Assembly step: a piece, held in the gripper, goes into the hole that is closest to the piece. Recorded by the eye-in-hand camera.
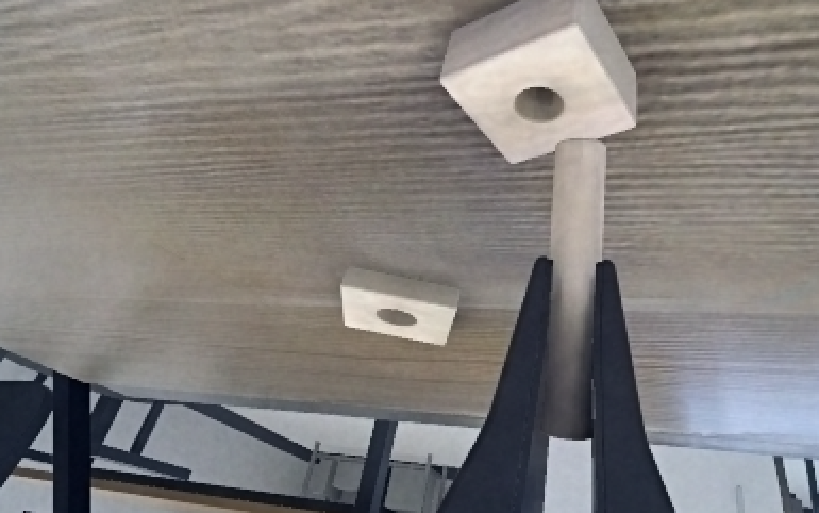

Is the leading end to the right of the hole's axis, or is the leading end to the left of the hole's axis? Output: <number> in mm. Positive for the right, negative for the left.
8.4
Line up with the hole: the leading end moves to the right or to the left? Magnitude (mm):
8.4 mm left
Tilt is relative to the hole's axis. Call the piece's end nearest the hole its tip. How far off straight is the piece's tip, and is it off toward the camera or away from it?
25°, toward the camera
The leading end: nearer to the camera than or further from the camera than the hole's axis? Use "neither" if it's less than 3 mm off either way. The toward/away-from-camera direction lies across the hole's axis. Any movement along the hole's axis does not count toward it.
nearer
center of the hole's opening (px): [538, 106]
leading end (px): [580, 144]
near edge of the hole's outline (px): [539, 88]
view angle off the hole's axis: 45 deg
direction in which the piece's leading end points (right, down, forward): [0.06, -0.99, 0.15]
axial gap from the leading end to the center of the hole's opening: 13.7 mm
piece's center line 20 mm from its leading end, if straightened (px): [574, 240]
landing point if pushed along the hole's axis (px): [584, 89]
